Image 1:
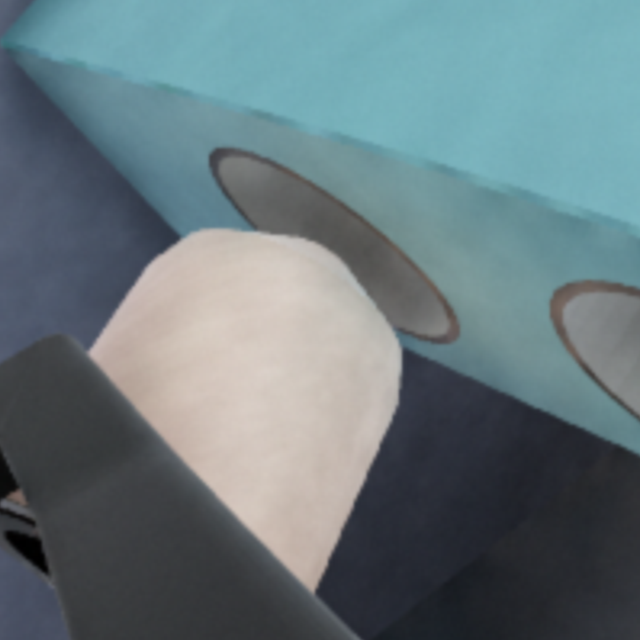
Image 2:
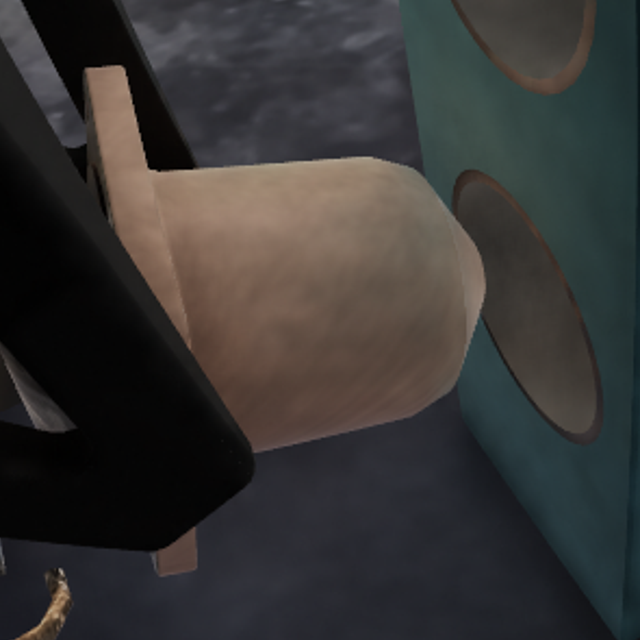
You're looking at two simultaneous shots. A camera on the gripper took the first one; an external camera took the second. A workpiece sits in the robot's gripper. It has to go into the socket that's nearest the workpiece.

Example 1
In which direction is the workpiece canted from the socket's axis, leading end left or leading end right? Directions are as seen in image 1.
left
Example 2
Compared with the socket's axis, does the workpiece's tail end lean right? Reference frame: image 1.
yes
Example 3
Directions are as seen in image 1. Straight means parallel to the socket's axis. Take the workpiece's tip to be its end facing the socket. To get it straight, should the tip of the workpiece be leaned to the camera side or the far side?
Lean it 13° to the camera side.
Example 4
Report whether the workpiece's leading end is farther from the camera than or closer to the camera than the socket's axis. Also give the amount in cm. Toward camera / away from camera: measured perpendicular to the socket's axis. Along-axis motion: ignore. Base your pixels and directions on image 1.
closer, 0.7 cm
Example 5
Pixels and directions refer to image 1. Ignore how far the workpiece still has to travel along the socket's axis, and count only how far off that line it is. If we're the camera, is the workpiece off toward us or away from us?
toward us
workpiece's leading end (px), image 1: (314, 264)
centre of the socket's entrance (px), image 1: (331, 249)
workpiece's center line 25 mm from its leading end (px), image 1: (206, 454)
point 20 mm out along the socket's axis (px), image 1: (229, 386)
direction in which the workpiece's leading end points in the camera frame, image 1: [0.38, -0.81, 0.44]
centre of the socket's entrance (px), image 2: (522, 309)
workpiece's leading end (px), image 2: (468, 273)
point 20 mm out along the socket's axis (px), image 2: (370, 377)
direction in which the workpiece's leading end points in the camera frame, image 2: [0.93, -0.09, 0.37]
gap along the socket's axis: 0.4 cm
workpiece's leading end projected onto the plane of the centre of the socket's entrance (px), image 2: (499, 259)
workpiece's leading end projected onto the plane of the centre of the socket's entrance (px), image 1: (336, 234)
